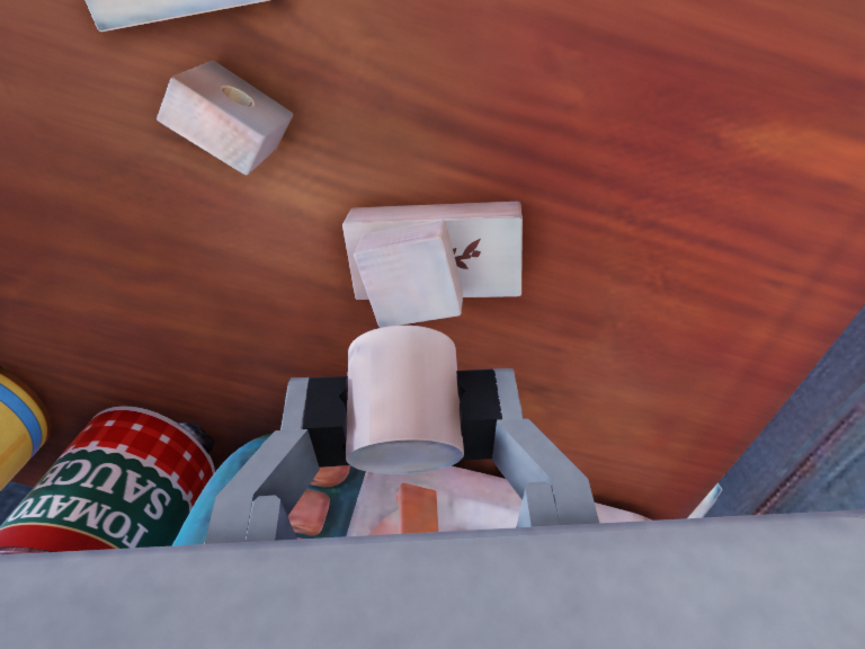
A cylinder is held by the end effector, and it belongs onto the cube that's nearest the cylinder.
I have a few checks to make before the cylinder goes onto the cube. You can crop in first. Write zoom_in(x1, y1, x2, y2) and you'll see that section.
zoom_in(270, 200, 650, 580)
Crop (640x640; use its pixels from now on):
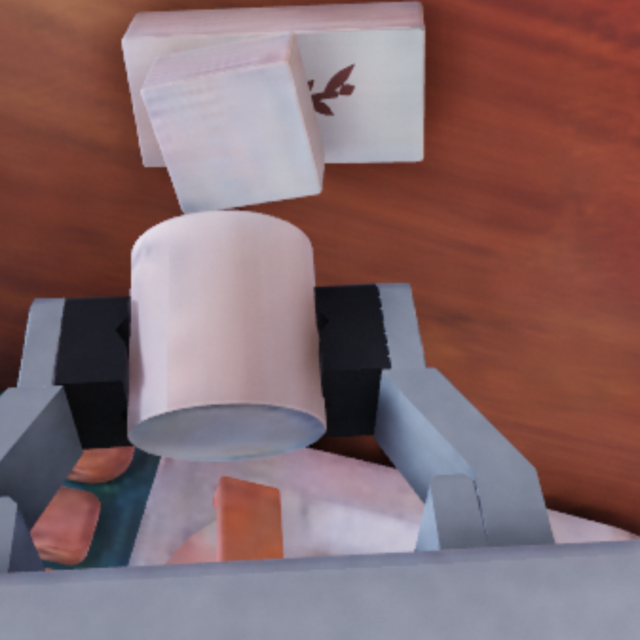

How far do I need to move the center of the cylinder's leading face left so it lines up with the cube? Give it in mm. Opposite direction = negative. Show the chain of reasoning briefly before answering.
Leading end at [222, 253], cube at [232, 143]
Gap along the axis ≈ 38.2 mm
Pushed straight on, it lands at [249, 137]
Its miss has a component of 14.5 px right
Scale that way ≈ 5.14 px/mm
Offset = 14.5 / 5.14 = 2.8 mm
=> 2.8

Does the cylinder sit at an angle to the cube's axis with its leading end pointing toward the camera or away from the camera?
toward

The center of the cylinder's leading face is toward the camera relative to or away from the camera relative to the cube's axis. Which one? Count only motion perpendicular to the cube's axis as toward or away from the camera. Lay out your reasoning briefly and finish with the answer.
Leading end at [222, 253], cube at [232, 143]
Gap along the axis ≈ 38.2 mm
Pushed straight on, it lands at [249, 137]
Its miss has a component of 9.5 px toward the camera
Scale that way ≈ 4.44 px/mm
Offset = 9.5 / 4.44 = 2.1 mm
=> toward

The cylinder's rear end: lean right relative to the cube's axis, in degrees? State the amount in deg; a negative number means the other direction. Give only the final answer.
13

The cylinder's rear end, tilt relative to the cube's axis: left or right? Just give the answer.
right
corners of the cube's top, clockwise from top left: [137, 89], [289, 60], [323, 195], [182, 217]
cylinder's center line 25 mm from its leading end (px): [226, 403]
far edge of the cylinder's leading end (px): [203, 291]
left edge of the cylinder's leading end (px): [131, 250]
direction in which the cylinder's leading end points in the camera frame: [-0.05, -0.87, 0.50]
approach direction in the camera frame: [0.09, -0.55, 0.83]
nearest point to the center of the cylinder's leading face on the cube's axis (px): [203, 259]
